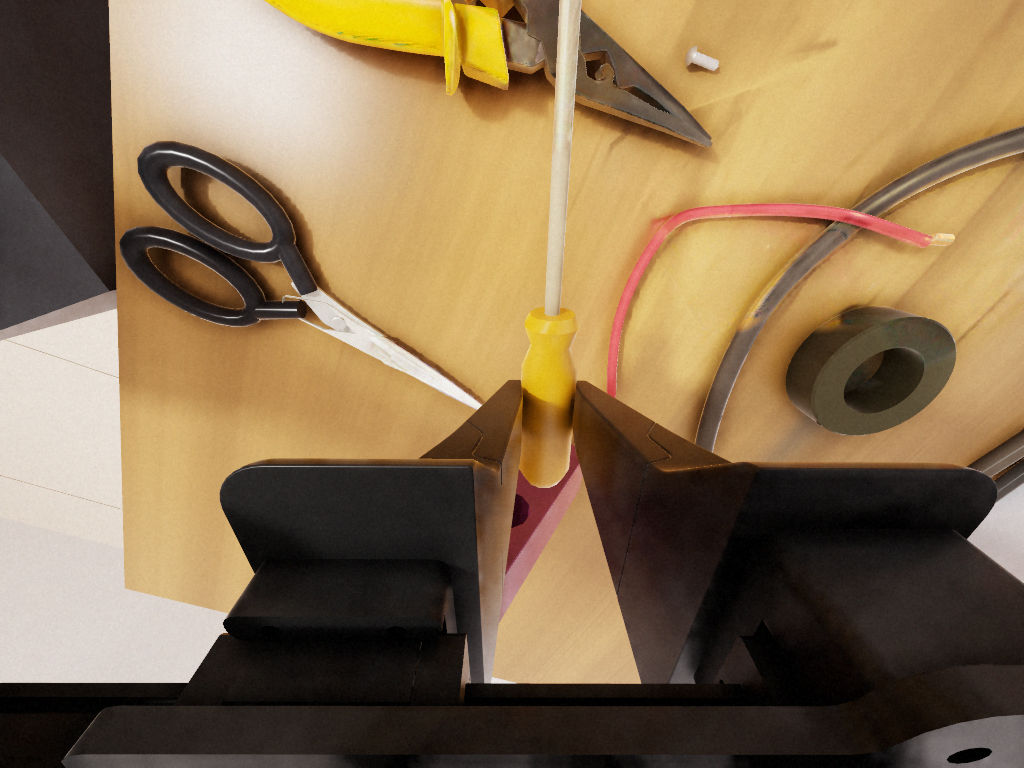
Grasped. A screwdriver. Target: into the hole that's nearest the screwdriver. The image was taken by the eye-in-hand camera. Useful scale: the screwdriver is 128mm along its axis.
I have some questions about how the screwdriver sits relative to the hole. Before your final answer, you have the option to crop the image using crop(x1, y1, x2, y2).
crop(310, 290, 690, 670)
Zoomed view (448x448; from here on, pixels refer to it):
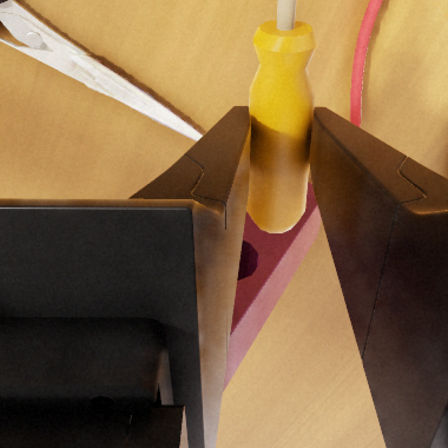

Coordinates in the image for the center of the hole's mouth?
[230, 257]

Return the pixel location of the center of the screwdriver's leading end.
[274, 221]

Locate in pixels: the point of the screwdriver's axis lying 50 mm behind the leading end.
[283, 61]

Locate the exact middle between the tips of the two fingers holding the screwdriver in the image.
[272, 125]

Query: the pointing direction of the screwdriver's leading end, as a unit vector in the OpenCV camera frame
[0.00, 0.87, 0.49]

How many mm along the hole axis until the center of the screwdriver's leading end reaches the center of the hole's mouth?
23 mm

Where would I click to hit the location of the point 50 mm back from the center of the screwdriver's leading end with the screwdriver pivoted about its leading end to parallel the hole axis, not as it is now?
[300, 57]

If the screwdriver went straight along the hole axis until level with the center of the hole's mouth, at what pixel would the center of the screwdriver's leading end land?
[265, 278]

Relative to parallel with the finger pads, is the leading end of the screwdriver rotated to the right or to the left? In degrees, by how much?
0°

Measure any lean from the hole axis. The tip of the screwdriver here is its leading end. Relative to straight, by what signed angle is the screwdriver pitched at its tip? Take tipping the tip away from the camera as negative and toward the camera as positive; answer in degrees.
-3°

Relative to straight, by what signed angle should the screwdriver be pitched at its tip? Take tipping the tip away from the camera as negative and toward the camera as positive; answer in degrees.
+3°

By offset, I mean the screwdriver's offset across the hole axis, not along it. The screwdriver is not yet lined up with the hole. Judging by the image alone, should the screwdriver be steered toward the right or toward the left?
Toward the left

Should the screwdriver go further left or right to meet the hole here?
left

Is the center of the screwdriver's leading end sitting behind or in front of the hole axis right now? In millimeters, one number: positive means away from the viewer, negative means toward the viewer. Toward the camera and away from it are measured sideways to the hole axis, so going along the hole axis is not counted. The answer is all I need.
-6

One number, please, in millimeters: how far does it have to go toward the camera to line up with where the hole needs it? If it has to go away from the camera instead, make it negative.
-6 mm

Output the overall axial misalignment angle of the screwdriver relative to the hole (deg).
6°
